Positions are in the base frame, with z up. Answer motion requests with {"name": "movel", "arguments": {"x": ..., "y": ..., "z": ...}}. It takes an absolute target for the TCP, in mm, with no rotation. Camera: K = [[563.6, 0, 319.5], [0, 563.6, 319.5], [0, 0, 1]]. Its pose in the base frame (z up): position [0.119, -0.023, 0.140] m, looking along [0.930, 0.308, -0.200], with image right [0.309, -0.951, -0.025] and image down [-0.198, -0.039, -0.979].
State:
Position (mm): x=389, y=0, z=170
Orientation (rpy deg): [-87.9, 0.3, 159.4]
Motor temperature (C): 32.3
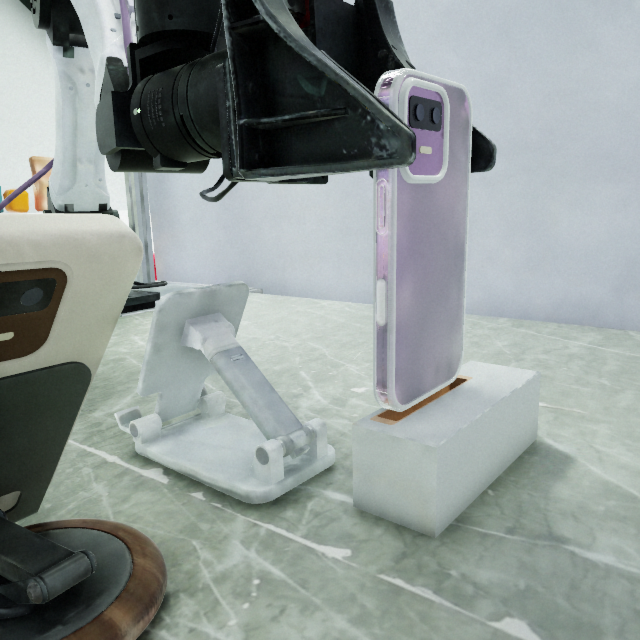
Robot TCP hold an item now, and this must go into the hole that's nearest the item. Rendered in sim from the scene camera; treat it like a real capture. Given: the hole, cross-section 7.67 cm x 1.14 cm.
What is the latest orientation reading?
[-87.9, 0.3, 159.4]
